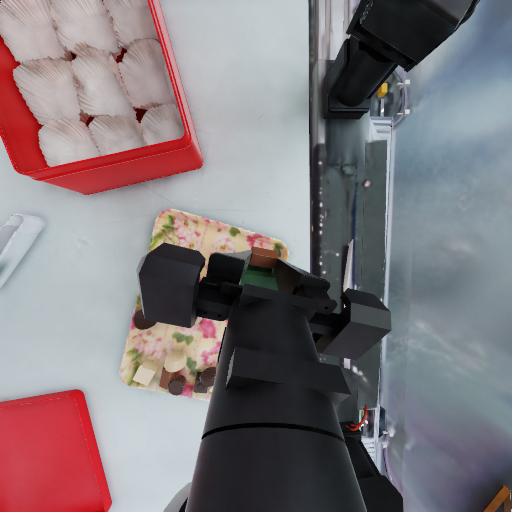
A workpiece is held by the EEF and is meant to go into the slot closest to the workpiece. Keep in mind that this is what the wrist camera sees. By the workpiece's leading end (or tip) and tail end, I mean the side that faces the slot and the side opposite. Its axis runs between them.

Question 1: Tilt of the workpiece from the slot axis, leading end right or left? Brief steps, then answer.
Leading end at (260, 264)
20 mm back along its center line: (265, 252)
If it were straight, that would be at (263, 250)
The difference has a component of 2.3 px right
At about 0.78 px/mm, that's 2.3 / 0.78 = 2.9 mm
Its tail end leans asin(2.9 / 20) = 8° that way, so its leading end points left
Answer: Left

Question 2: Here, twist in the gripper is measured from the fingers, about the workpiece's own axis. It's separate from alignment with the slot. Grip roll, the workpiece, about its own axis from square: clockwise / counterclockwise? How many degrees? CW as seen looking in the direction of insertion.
6° counterclockwise

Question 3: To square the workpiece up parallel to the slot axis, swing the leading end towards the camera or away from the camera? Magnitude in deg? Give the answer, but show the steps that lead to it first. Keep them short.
If it were straight, the workpiece would be seen about 61° from end-on
It's seen about 52° from end-on
Its tail end leans 61 - 52 = 9° towards the camera, so its leading end points away from the camera
Answer: 9° towards

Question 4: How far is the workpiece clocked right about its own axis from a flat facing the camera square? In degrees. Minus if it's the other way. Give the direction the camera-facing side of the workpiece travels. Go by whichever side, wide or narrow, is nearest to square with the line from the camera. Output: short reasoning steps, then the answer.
Across its leading end, its midline runs from (247, 261) to (273, 266)
Square to the camera, that would run from (248, 259) to (273, 268)
So it's rolled about 16° right
Answer: 16

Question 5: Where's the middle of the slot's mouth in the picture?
(260, 268)

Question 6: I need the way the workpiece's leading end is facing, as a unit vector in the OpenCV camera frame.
[-0.26, 0.77, 0.58]

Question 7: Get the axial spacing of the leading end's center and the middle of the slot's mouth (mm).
6.9

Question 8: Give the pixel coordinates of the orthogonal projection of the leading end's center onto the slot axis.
(260, 264)

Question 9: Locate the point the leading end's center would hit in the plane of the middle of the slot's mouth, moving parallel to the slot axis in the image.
(259, 268)
